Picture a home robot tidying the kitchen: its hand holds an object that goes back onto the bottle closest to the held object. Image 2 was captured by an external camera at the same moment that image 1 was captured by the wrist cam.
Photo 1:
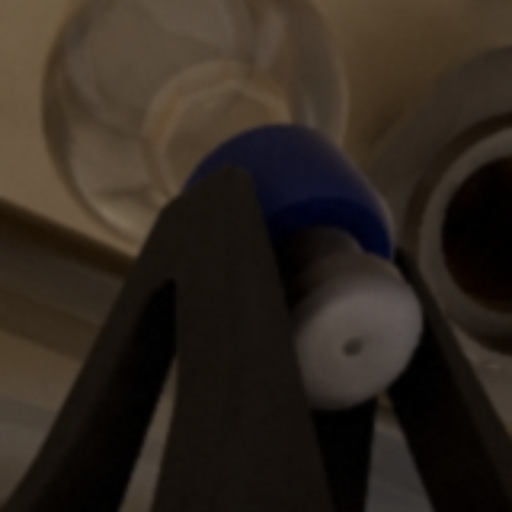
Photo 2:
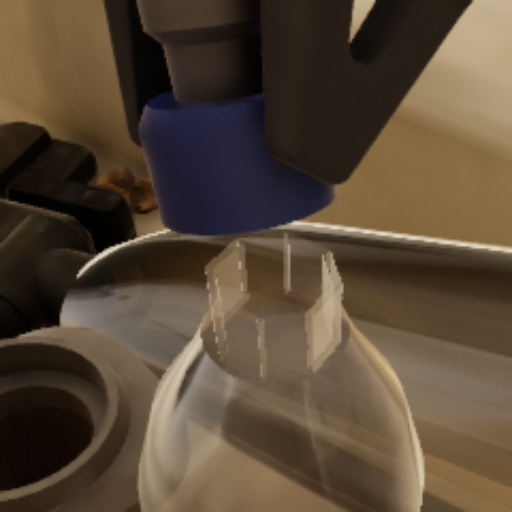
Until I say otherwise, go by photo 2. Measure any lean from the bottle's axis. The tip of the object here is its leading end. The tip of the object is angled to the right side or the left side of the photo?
It is angled to the right side.

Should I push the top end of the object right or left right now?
Right

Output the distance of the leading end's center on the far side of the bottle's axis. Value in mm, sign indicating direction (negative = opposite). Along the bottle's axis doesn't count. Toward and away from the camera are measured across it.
7.4

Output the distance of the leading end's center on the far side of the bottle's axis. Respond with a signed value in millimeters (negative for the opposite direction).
7.4

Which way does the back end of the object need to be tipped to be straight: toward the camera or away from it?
The back end needs to be tipped toward the camera.

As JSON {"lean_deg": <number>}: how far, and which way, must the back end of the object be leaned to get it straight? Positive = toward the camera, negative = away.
{"lean_deg": 20}
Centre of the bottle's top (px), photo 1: x=229, y=152
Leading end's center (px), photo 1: x=267, y=210
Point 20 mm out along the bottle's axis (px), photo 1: x=248, y=181
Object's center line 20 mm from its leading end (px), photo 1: x=320, y=295
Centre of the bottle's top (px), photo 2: x=273, y=275
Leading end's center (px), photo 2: x=249, y=203
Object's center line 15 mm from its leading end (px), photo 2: x=228, y=98
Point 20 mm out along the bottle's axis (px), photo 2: x=267, y=160
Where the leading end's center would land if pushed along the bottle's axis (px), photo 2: x=252, y=244
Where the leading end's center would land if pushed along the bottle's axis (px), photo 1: x=259, y=198
